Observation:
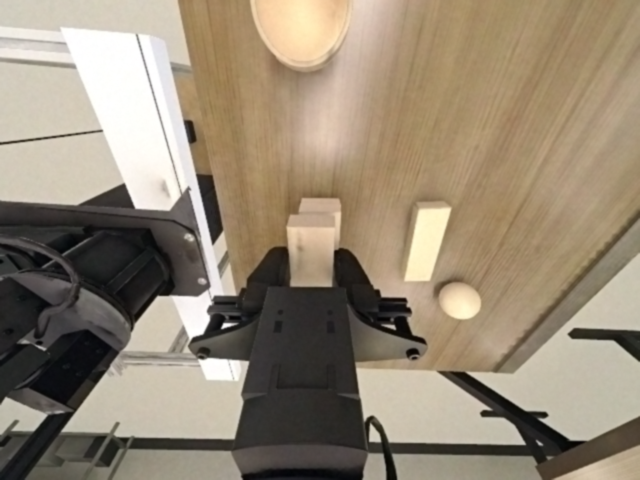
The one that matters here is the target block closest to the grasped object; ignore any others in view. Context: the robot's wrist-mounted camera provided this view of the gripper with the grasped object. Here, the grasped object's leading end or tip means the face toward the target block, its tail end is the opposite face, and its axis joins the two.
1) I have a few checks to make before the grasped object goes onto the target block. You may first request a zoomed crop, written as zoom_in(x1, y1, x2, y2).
zoom_in(230, 160, 410, 340)
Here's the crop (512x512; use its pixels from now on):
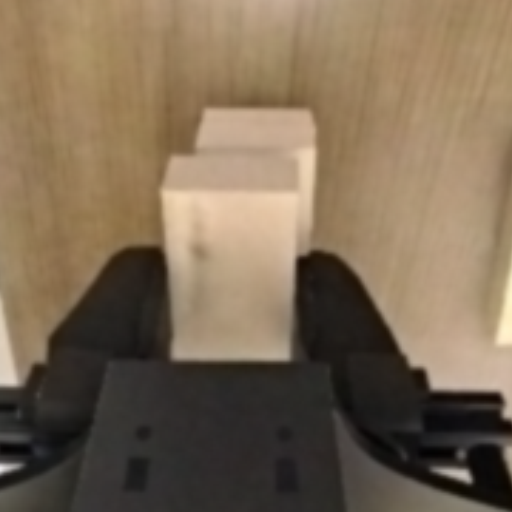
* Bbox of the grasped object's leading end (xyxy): [168, 154, 299, 356]
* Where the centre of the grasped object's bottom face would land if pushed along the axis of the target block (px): [235, 231]
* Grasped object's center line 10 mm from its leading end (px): [232, 292]

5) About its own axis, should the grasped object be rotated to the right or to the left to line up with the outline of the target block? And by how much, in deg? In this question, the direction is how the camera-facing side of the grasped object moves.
Left, 1°
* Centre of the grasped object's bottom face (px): [233, 266]
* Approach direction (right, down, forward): [0.00, -0.55, 0.83]

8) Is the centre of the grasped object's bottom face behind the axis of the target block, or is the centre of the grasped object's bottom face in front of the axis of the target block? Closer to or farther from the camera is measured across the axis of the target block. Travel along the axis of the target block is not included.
In front

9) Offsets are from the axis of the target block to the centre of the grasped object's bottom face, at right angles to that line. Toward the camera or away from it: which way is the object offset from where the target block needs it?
Toward
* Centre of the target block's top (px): [255, 249]

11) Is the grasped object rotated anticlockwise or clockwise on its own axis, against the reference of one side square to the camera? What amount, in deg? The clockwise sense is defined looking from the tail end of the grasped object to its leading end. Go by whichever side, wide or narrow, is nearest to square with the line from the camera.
Anticlockwise, 2°
